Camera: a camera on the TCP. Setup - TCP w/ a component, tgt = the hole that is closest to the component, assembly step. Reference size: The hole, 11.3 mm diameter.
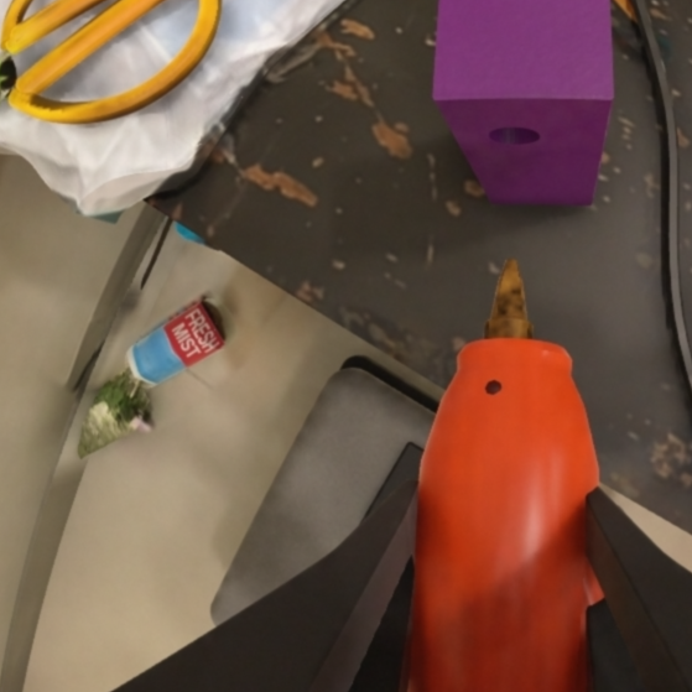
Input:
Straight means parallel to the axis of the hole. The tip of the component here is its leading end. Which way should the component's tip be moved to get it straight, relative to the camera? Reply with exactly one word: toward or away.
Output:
toward

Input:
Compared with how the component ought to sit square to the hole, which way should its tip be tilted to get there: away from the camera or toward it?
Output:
Toward it

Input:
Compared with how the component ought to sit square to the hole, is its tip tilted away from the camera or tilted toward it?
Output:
Away from the camera

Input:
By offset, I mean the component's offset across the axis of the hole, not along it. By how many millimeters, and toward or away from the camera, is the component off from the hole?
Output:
2.5 mm toward the camera.

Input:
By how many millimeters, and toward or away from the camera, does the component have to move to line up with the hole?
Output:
2.5 mm away from the camera.

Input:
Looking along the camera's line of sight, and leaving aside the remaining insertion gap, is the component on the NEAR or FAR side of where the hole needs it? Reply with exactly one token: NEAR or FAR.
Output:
NEAR
